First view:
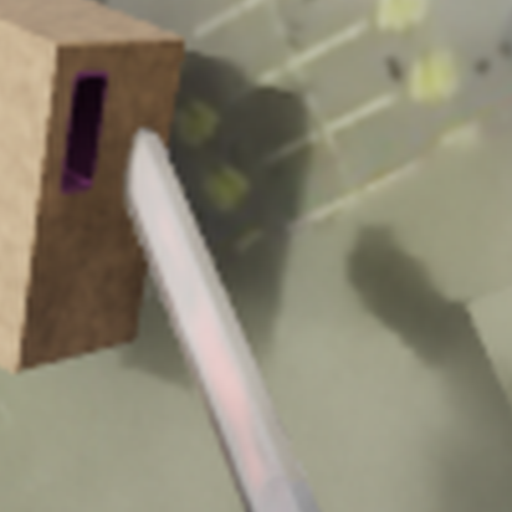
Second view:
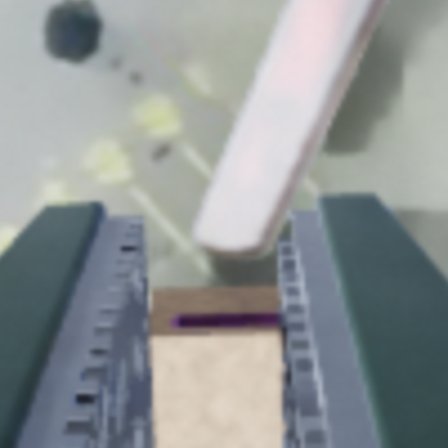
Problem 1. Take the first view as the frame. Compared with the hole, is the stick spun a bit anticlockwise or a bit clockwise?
anticlockwise
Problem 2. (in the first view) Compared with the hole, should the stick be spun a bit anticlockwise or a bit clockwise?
clockwise
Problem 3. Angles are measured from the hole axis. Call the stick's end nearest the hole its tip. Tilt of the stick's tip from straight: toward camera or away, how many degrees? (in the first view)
Away, 16°
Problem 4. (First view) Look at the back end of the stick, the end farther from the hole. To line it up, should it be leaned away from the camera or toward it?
Away
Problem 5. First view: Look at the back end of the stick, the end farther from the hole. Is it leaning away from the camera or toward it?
Toward it
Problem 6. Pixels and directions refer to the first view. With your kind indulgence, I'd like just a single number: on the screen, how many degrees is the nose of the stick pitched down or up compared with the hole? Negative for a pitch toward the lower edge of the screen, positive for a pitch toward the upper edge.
+28°
